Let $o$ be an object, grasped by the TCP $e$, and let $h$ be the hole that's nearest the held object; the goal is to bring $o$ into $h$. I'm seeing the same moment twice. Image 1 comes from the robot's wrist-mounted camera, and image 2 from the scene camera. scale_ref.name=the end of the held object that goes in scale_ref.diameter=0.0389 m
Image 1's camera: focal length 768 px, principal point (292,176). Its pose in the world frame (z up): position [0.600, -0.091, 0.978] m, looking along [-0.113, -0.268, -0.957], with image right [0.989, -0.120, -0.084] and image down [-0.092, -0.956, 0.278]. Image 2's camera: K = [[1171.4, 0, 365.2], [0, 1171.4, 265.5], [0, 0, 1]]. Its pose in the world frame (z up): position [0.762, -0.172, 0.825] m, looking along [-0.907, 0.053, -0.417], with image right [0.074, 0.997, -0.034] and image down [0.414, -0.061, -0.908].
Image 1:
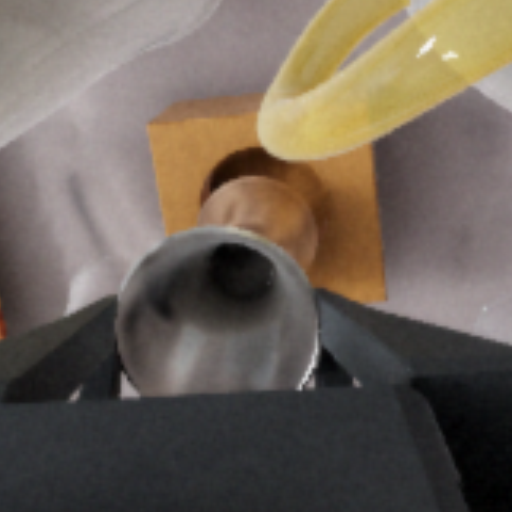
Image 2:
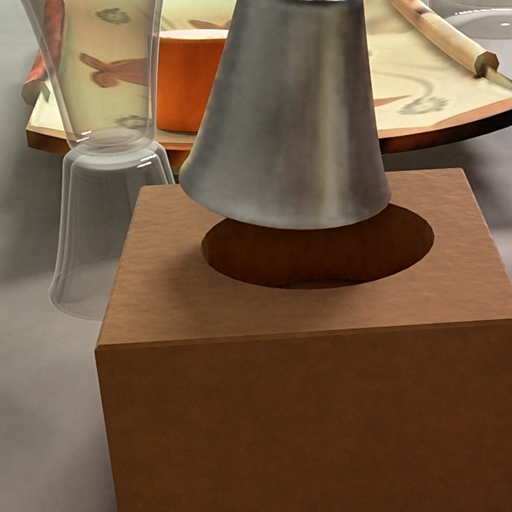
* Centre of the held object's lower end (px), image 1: (256,236)
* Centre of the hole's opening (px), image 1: (263,210)
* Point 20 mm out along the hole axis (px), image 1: (256,231)
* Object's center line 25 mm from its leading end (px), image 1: (248,255)
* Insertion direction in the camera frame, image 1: [0.08, -0.28, 0.96]
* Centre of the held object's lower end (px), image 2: (285,185)
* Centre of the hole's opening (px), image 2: (317,238)
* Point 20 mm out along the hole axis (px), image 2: (312,136)
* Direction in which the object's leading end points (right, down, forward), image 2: [-0.11, 0.88, 0.46]
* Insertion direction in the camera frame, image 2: [0.03, 0.91, 0.42]
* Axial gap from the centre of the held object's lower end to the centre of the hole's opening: 10 mm
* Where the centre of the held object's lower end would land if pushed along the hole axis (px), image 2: (289,236)
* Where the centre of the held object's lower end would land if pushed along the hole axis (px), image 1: (260,225)

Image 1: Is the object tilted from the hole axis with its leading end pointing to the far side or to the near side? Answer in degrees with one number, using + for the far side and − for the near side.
8

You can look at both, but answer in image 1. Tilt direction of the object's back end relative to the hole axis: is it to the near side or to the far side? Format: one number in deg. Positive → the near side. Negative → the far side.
8

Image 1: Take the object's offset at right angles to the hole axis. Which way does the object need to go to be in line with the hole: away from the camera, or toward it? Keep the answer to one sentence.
It needs to go toward the camera.

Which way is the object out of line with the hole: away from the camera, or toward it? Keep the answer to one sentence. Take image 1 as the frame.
It is out of line away from the camera.
